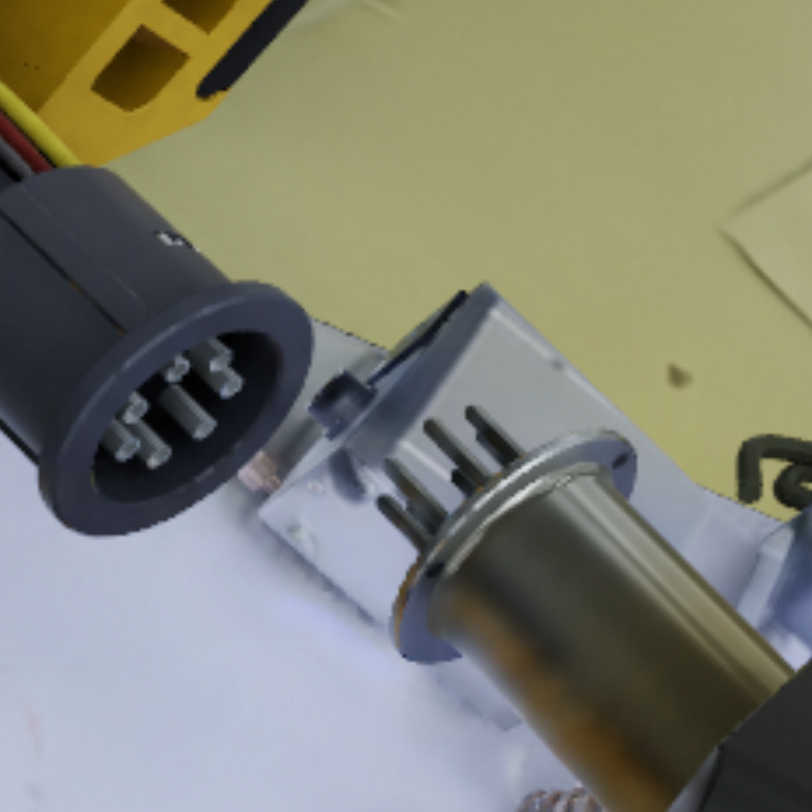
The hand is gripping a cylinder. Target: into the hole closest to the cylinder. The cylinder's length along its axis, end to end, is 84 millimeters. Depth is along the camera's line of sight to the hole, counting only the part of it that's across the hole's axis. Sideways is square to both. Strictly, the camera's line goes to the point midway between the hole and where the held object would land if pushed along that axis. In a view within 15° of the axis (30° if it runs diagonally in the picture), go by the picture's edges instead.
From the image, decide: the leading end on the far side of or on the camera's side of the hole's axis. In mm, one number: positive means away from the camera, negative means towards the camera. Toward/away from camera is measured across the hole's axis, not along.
3.2
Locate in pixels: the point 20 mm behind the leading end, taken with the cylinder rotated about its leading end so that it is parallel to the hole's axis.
(574, 592)
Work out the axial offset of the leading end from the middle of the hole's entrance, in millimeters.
18.5
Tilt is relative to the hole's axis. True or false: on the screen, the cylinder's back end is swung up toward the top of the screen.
False
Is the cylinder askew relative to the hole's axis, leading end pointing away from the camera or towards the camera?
away
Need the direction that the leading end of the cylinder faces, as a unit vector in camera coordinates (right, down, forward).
[-0.69, -0.65, 0.31]
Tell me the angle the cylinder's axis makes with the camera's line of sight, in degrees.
63.5
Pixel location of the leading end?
(429, 455)
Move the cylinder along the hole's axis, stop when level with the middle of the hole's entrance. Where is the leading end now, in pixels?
(302, 336)
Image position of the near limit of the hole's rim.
(146, 382)
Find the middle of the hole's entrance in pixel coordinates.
(190, 419)
